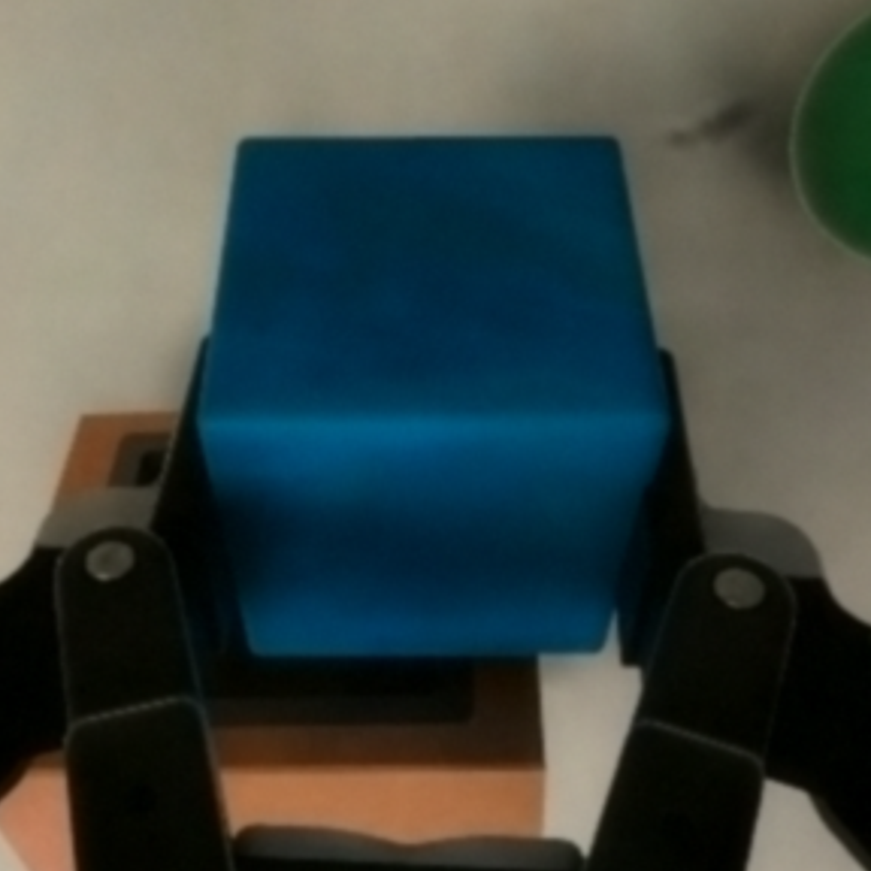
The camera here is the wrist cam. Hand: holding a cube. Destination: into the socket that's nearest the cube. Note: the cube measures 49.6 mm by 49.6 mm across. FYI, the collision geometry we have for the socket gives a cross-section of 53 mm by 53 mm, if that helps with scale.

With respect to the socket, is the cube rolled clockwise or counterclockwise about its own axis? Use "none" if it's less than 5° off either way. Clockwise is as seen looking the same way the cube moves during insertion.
none
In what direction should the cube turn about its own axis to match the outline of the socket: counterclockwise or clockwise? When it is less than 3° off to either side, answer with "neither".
neither
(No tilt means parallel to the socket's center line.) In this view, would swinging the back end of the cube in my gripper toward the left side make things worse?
No
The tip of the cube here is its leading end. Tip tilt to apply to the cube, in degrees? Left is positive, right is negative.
-3°
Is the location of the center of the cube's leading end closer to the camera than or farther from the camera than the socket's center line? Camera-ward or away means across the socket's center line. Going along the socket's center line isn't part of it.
Closer
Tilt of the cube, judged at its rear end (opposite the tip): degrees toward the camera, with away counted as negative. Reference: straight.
7°
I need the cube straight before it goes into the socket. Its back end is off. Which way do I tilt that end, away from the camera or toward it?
Away from the camera.
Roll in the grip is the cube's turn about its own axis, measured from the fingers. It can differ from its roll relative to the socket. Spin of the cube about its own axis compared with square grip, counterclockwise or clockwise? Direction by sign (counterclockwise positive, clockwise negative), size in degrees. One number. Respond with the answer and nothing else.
3
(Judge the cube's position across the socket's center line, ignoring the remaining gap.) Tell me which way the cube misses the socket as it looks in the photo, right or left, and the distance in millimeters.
Right, 24 millimeters
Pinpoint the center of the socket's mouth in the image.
(274, 559)
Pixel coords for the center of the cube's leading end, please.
(424, 516)
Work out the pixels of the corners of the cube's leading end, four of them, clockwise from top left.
(273, 396), (572, 396), (604, 658), (249, 659)
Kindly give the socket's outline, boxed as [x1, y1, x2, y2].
[77, 440, 440, 701]
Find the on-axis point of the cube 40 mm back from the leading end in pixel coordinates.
(429, 323)
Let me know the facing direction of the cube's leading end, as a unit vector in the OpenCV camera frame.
[0.01, 0.57, 0.82]
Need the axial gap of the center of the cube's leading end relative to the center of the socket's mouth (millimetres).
9 mm
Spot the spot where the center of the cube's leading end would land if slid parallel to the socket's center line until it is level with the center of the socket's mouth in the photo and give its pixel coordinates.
(427, 555)
